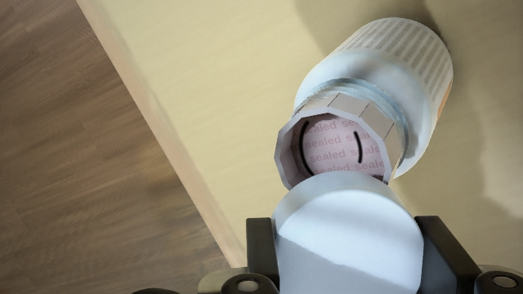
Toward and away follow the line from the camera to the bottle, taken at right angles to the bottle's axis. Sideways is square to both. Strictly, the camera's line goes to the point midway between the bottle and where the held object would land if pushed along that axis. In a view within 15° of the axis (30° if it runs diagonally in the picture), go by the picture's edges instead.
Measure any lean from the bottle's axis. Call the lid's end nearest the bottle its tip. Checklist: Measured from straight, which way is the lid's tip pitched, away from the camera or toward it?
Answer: The tip is pitched 21.3° away from the camera.

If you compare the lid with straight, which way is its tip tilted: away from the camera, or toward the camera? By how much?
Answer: Away from the camera, 21.3 degrees

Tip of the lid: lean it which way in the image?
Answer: Right

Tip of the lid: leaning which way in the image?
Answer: Left

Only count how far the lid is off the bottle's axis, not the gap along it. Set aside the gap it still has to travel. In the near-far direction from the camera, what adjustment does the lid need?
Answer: Move it nearer the camera.

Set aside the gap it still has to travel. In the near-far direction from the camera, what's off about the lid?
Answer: It's too far from the camera.

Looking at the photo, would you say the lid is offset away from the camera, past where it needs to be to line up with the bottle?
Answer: Yes

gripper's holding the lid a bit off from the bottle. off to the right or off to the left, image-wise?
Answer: to the right

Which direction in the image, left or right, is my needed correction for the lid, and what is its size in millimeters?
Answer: Left, 14.3 mm
